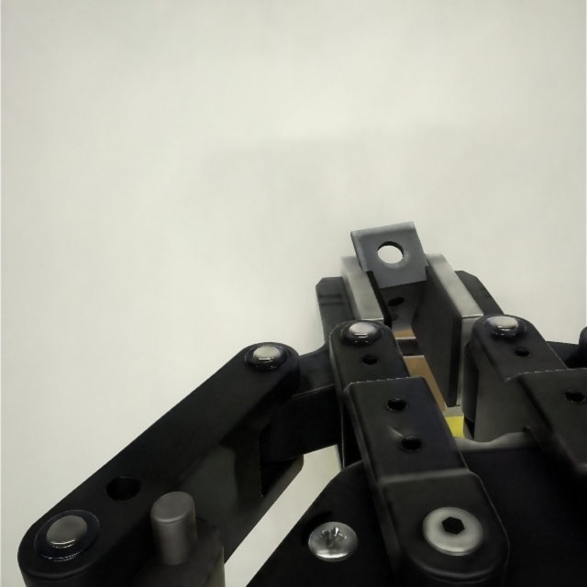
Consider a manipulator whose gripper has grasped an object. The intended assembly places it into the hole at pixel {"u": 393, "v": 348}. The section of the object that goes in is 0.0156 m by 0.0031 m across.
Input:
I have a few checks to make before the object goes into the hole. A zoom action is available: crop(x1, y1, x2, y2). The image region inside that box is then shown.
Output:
crop(270, 240, 450, 420)
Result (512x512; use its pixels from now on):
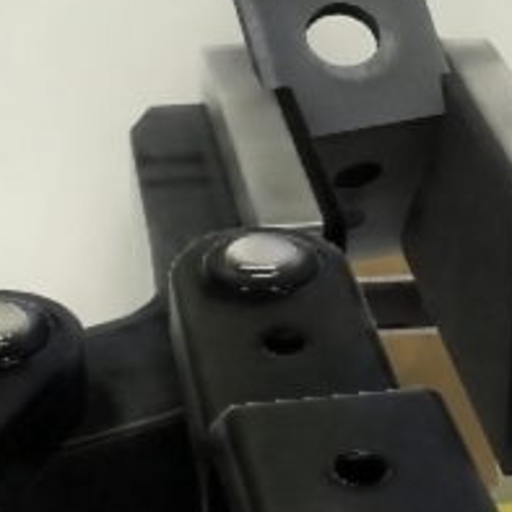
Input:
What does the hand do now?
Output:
Swing the object's tail end 6 deg toward the viewer, pivoting on its leading end. Turn it 9 deg clockwise, as seen from its tail end. Shift the object 4 mm to the right and 6 mm away from the viewer. Then guide it straight in.
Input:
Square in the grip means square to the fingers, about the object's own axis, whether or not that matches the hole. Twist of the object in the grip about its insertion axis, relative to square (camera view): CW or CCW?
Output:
CCW
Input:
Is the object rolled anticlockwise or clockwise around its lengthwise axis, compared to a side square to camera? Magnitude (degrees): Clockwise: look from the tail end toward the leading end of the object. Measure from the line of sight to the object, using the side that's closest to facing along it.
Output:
30 deg anticlockwise
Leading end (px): (326, 252)
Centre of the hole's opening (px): (350, 307)
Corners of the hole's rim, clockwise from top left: (266, 287), (429, 279), (435, 327), (270, 335)
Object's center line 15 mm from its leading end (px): (348, 177)
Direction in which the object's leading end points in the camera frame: [-0.01, 0.48, 0.88]
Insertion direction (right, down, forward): [0.03, 0.39, 0.92]
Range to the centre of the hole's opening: 20.8 cm
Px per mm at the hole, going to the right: 9.3
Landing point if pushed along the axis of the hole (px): (299, 345)
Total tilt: 6 deg
